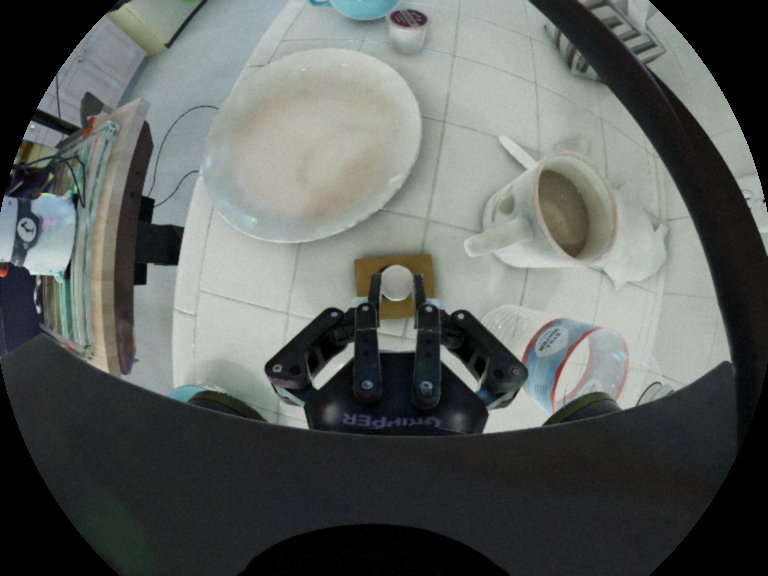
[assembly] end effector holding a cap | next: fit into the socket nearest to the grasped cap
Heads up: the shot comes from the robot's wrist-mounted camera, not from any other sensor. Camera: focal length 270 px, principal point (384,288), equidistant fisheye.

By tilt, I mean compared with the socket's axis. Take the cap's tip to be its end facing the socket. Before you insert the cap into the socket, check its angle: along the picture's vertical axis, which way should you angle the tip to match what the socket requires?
Up

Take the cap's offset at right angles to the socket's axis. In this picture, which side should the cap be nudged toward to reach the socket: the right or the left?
It should be nudged toward the left.
